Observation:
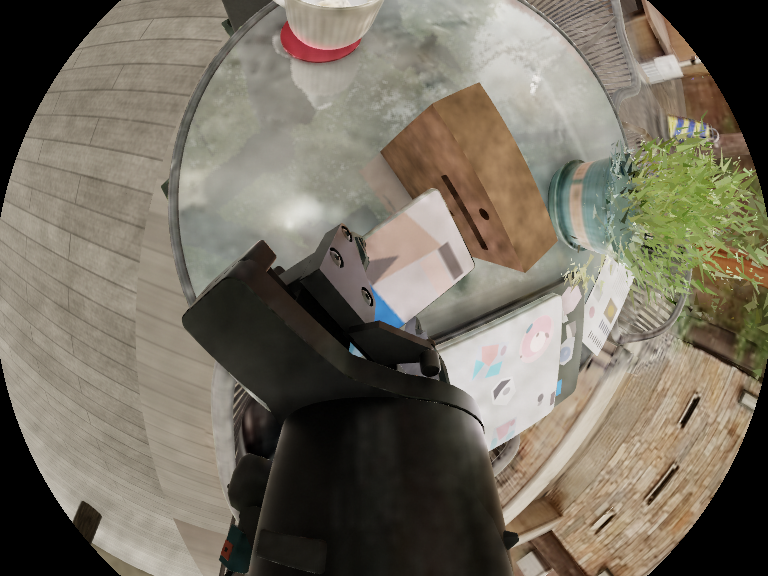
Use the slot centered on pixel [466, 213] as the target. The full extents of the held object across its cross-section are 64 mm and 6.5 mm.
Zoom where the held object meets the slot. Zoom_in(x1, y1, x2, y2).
zoom_in(350, 130, 600, 380)
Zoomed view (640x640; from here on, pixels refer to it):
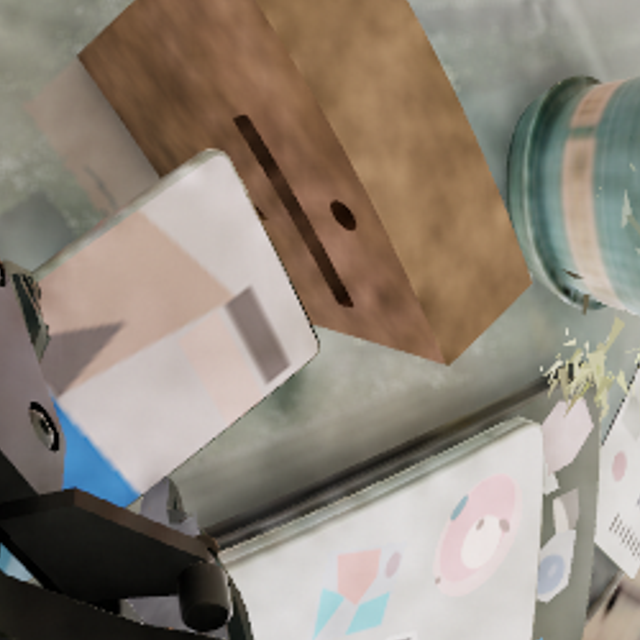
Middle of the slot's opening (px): (297, 214)
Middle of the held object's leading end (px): (273, 252)
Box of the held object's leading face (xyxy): [212, 146, 324, 348]
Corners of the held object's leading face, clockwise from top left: (212, 146), (226, 147), (324, 348), (311, 341)
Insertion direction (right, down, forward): [0.79, -0.61, 0.04]
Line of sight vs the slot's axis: 64°
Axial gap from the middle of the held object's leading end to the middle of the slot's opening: 22.4 mm
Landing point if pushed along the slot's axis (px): (334, 205)
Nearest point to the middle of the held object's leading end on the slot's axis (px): (241, 257)
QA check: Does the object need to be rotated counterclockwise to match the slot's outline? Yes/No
Yes
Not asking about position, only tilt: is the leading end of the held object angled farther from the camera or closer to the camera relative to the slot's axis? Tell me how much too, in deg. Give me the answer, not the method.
0°
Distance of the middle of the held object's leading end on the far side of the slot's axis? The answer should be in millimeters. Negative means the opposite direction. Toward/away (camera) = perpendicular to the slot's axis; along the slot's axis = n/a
-21.6
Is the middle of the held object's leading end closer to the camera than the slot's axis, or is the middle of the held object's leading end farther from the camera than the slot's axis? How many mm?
21.6 mm closer
